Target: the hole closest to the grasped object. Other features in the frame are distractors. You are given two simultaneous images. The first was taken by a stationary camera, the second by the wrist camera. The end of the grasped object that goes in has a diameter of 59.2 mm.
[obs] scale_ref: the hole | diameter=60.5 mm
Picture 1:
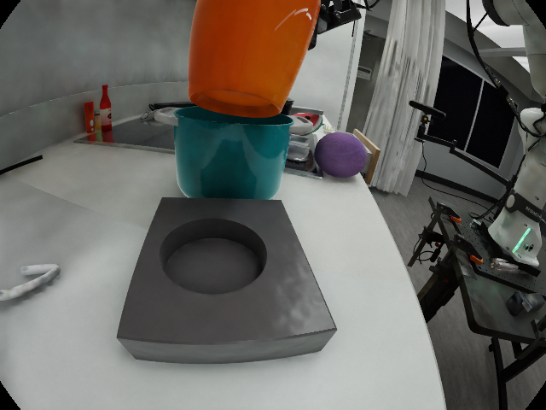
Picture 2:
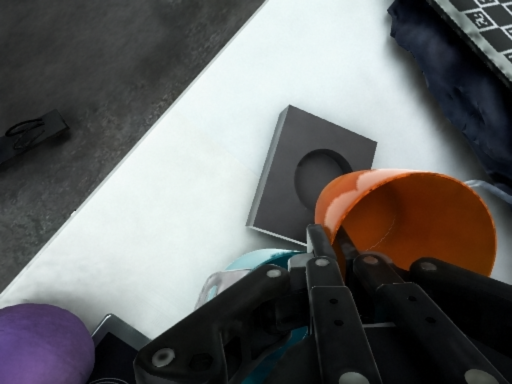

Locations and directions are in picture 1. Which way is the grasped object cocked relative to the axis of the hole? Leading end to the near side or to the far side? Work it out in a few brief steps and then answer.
If it were straight, the grasped object would be seen about 84° from end-on
It's seen about 105° from end-on
Its tail end leans 105 - 84 = 21° to the far side, so its leading end points to the near side
Final answer: near side

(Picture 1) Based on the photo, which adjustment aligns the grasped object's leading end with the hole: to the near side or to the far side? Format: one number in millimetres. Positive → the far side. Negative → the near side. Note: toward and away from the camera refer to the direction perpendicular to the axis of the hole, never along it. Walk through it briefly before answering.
Picture 1: leading end at [234, 106], hole at [212, 249]
Picture 2: leading end at [352, 210], hole at [325, 181]
Let g be the gap along the axis, d the offset away from picture 1's camera, and s the offset to the right in picture 1
s ≈ 8.3 mm
In picture 1 it looks 74.8 mm out along the axis: 0.73 g + 0.68 d - 0.03 s = 74.8
In picture 2 it looks 12.2 mm out along the axis: 0.48 g - 0.48 d - 0.73 s = 12.2
Solving: g = 71.6 mm, d = 33.5 mm
Final answer: -33.5
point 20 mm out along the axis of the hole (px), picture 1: [212, 220]
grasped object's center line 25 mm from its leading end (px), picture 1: [242, 66]
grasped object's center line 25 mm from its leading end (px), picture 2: [367, 221]
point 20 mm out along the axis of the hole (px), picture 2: [336, 178]
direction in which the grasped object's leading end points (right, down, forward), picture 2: [-0.07, -0.22, 0.97]
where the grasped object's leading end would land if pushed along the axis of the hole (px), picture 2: [307, 214]
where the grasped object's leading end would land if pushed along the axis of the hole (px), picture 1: [226, 216]

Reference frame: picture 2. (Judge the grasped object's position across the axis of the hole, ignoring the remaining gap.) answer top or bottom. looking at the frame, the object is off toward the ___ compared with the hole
bottom
